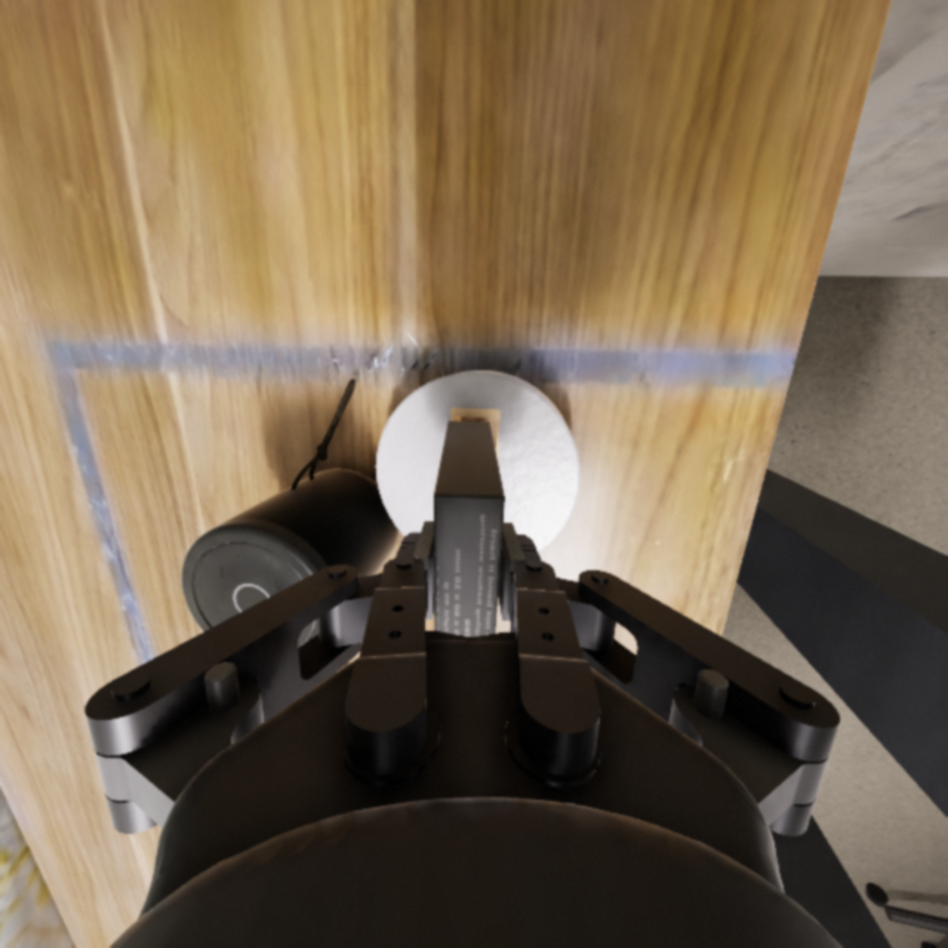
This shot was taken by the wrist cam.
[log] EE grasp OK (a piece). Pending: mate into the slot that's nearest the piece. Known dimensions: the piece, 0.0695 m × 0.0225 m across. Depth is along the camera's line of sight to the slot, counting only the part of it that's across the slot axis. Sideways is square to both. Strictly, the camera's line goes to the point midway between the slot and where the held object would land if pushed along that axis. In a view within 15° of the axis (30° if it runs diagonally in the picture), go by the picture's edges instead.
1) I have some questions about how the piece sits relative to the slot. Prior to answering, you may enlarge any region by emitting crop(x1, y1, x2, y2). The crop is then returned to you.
crop(310, 360, 580, 630)
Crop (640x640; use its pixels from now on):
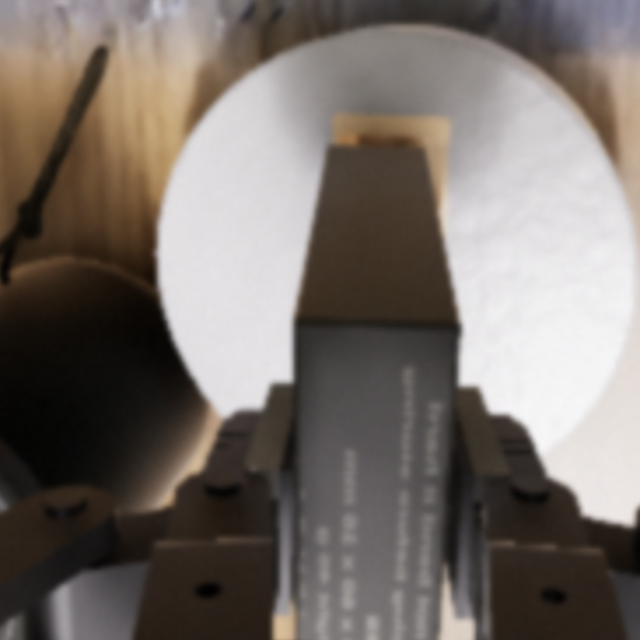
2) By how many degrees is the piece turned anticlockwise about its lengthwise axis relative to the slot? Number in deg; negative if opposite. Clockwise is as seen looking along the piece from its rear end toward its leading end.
-1
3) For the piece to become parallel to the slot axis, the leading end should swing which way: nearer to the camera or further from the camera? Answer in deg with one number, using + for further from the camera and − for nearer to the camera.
1
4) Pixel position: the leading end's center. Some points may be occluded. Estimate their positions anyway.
(372, 287)
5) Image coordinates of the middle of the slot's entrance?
(388, 282)
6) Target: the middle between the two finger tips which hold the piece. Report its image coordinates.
(374, 453)
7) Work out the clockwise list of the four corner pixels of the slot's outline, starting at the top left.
(339, 134), (442, 138), (433, 419), (339, 411)
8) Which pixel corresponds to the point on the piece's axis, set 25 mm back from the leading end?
(372, 334)
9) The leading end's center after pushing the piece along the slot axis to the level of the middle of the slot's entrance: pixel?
(376, 281)
